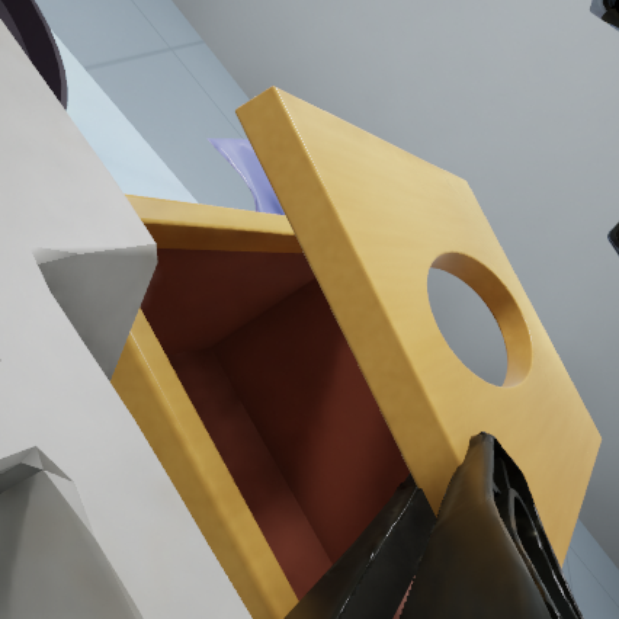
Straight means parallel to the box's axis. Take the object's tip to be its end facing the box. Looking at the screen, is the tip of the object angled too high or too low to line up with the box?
Too high
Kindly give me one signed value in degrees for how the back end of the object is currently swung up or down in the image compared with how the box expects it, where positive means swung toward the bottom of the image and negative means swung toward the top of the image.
+4.1°
